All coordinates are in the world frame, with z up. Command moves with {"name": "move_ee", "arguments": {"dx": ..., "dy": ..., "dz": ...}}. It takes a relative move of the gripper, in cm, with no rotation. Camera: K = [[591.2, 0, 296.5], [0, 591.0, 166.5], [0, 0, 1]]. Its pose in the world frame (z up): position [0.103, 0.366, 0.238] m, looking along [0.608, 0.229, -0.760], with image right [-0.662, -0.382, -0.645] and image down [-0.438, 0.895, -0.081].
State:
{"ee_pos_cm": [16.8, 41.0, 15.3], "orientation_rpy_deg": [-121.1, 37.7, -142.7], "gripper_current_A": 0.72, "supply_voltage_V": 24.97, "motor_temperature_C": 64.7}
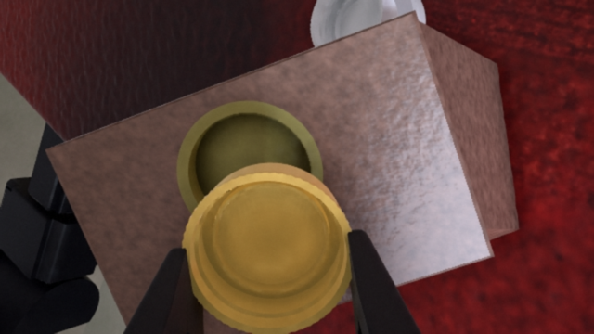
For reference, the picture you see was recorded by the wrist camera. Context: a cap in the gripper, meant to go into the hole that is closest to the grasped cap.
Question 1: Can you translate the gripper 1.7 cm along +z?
{"name": "move_ee", "arguments": {"dx": 0.0, "dy": 0.0, "dz": 1.7}}
